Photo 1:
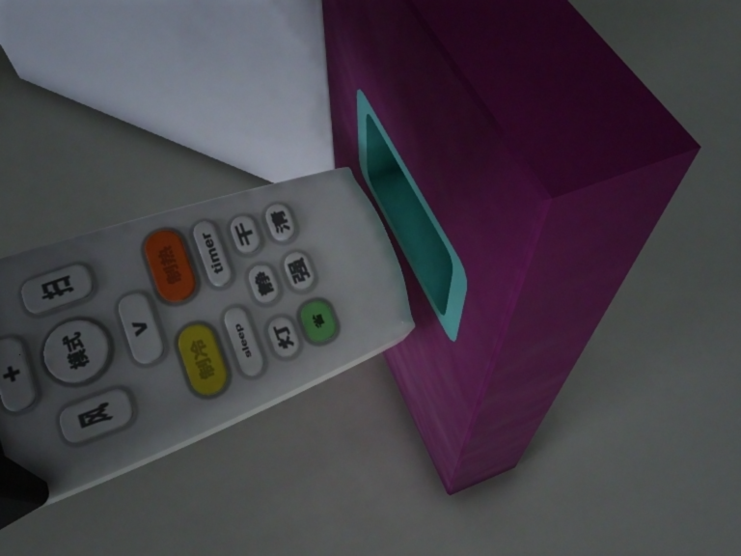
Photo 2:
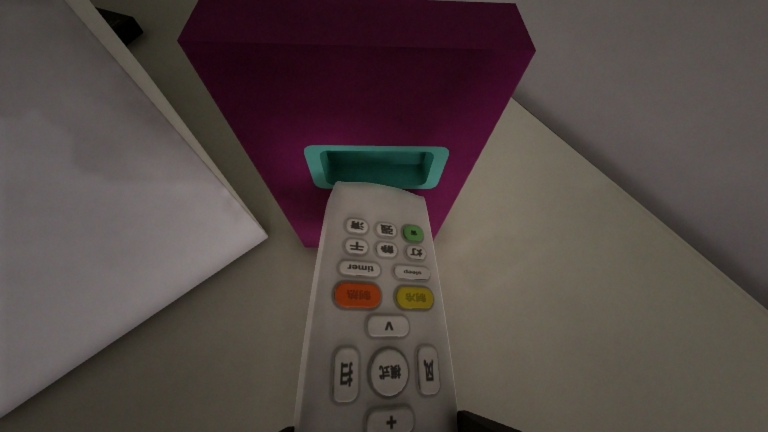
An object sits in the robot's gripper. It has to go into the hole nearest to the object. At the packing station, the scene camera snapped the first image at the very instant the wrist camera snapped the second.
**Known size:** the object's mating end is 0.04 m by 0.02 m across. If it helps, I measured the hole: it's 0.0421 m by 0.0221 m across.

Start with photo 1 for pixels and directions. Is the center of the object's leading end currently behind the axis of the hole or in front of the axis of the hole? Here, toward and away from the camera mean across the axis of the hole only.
Behind
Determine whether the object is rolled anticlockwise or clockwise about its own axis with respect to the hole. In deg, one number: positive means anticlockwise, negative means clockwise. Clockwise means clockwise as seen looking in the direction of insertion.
-19
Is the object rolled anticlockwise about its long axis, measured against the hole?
No
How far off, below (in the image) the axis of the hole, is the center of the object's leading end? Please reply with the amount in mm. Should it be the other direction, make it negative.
6.6
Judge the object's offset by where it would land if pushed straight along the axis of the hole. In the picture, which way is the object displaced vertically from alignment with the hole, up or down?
Down
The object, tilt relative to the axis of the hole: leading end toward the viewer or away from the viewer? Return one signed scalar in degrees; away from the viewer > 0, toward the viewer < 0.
-1
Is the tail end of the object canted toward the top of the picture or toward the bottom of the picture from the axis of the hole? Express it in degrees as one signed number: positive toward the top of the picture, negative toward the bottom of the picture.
-1
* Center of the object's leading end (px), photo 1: (387, 251)
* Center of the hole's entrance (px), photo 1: (404, 213)
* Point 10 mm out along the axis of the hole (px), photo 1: (360, 228)
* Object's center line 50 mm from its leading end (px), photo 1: (167, 331)
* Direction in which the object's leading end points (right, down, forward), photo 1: [0.92, -0.34, 0.17]
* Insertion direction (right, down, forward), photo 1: [0.93, -0.33, 0.20]
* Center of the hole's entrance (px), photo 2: (376, 169)
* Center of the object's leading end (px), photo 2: (375, 194)
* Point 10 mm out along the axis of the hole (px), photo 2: (377, 191)
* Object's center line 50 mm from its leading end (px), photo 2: (376, 318)
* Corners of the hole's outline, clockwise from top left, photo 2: (318, 150), (435, 151), (425, 185), (327, 185)
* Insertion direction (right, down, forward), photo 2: [-0.02, -0.89, 0.45]
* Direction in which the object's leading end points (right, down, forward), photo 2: [-0.02, -0.90, 0.43]
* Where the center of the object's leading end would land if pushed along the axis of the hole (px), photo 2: (375, 186)
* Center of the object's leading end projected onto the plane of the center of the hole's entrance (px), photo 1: (402, 246)
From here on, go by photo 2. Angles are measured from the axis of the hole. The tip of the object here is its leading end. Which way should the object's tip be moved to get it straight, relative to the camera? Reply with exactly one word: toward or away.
away
